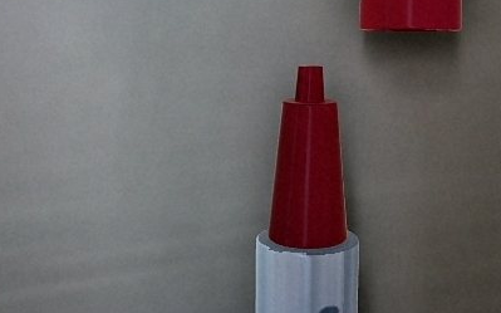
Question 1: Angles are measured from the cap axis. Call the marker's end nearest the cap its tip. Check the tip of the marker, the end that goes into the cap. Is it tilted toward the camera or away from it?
Toward the camera
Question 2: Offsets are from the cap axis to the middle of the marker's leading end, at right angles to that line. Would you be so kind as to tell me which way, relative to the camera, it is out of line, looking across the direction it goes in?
Toward the camera
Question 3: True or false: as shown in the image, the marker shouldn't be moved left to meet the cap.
True
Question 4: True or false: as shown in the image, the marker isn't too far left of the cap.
False
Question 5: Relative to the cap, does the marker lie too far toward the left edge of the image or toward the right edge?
It lies too far toward the left edge.
